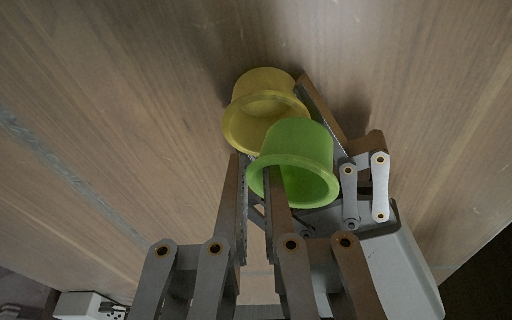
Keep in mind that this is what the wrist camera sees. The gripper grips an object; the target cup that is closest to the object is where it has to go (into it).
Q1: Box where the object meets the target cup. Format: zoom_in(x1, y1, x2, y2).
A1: zoom_in(190, 50, 410, 270)
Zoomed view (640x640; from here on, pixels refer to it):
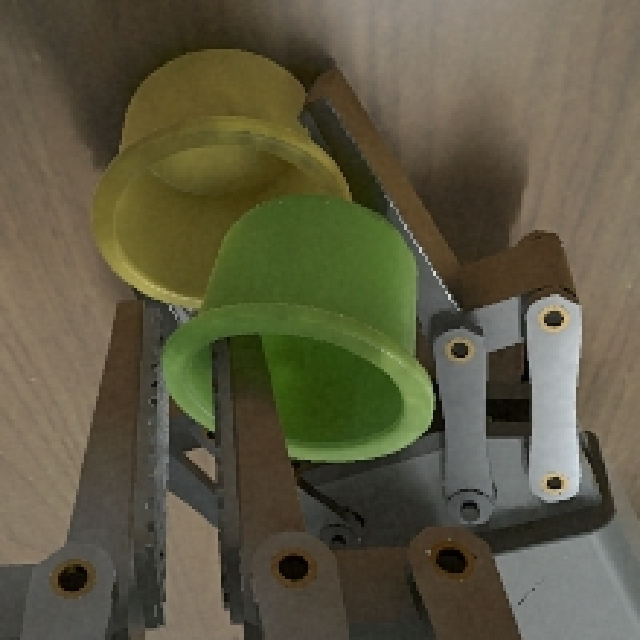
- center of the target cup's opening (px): (221, 230)
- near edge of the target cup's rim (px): (211, 148)
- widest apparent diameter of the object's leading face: 179 px
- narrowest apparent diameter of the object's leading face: 112 px
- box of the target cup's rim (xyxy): [114, 148, 329, 298]
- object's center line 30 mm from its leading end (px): (295, 378)
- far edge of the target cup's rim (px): (229, 298)
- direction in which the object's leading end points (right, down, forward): [0.23, -0.81, 0.54]
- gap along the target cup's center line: 6.9 mm
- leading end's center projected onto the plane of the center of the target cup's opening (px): (316, 230)

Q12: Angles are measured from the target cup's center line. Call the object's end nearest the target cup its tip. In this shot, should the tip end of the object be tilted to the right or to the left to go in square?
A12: It should be tilted to the left.

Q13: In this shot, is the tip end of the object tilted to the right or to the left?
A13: It's tilted to the right.

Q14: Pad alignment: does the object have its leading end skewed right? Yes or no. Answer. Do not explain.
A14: yes

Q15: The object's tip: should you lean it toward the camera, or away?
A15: away

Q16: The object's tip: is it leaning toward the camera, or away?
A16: toward
